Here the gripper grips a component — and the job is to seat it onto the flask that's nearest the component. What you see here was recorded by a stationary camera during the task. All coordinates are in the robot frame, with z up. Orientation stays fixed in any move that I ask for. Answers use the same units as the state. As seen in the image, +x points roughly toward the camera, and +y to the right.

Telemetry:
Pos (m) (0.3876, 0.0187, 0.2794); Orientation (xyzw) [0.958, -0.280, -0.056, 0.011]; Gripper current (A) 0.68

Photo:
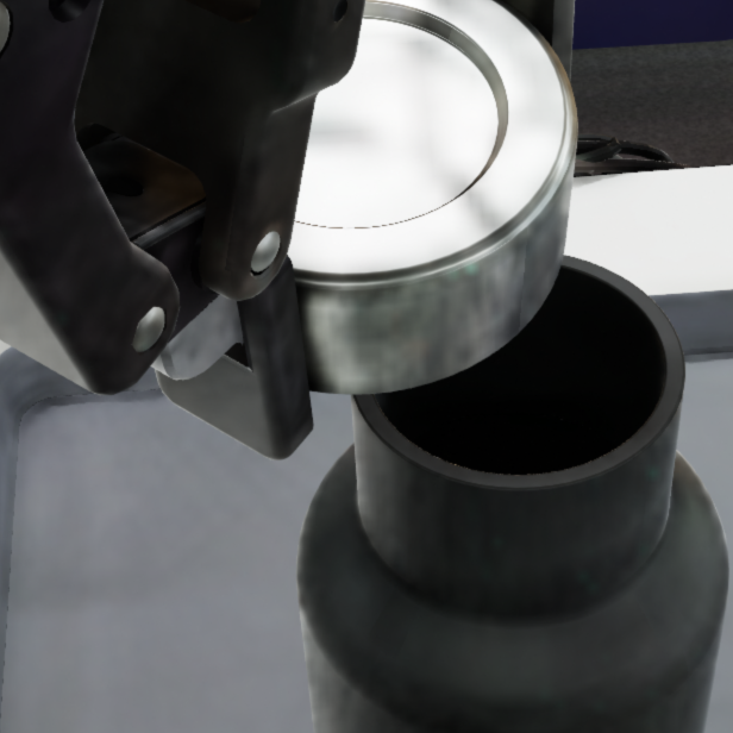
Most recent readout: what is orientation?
[0.958, -0.280, -0.056, 0.011]
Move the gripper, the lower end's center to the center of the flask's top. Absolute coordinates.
(0.3877, 0.0410, 0.2535)
